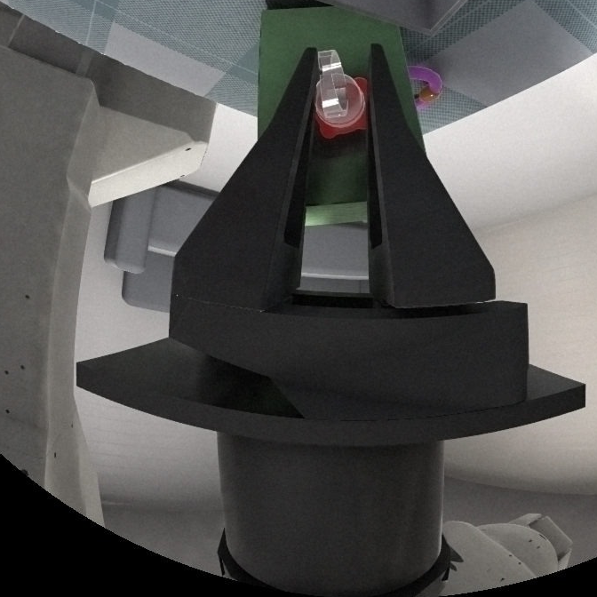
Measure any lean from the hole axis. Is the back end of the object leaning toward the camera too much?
Yes
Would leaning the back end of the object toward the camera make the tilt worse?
Yes
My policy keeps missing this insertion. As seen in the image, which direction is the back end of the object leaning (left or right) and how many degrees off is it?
Left, 9 degrees
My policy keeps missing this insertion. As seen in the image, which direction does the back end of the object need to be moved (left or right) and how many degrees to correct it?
Right, 9 degrees
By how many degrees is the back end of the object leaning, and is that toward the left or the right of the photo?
9°, toward the left.
